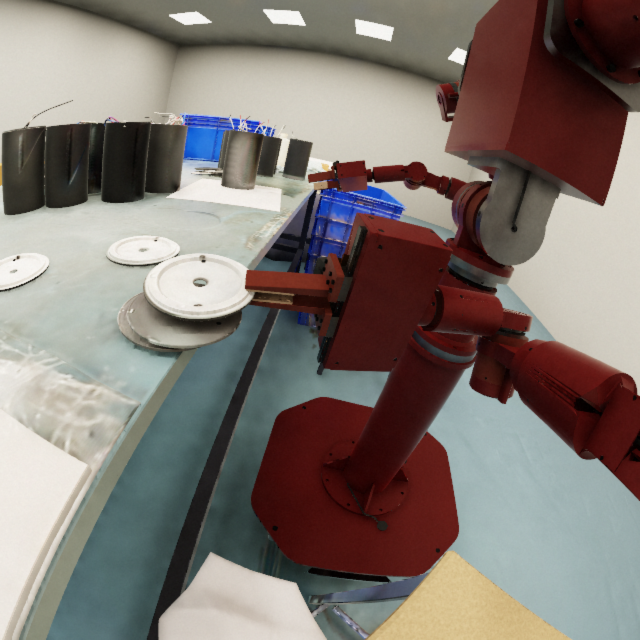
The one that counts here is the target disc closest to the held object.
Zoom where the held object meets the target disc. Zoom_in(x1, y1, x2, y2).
zoom_in(110, 160, 340, 390)
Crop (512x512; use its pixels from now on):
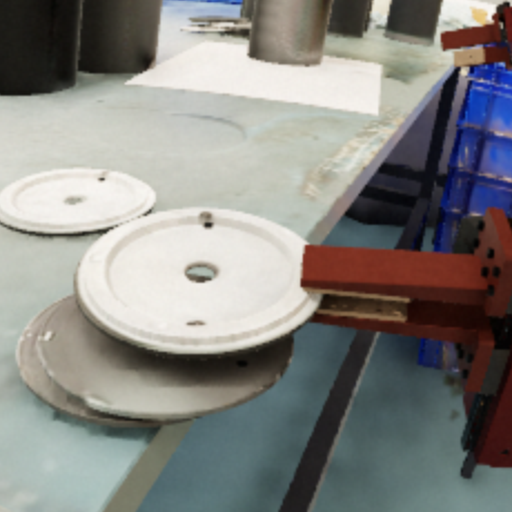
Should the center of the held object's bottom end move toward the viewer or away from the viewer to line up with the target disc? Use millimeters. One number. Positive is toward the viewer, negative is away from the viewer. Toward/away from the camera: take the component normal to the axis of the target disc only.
14
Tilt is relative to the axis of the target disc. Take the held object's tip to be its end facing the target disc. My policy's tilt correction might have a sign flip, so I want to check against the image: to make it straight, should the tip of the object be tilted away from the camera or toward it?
The tip should be tilted toward the camera.
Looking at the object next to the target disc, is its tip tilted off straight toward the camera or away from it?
Its tip is tilted off away from the camera.
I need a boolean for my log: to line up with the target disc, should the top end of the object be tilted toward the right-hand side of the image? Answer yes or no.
yes
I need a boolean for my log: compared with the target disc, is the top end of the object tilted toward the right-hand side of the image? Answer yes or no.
no
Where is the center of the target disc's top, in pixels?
(165, 331)
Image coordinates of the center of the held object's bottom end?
(200, 276)
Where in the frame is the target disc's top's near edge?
(163, 413)
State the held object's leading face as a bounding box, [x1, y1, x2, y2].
[74, 214, 324, 359]
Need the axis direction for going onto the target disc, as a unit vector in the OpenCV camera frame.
[-0.22, 0.84, 0.50]
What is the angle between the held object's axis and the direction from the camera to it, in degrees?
56.2°
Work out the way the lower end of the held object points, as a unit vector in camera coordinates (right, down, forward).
[-0.23, 0.76, 0.60]
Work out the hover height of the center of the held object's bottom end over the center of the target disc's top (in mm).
15 mm
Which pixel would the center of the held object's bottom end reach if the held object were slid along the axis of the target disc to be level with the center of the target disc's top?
(198, 311)
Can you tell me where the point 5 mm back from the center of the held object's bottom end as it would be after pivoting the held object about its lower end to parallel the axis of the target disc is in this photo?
(200, 264)
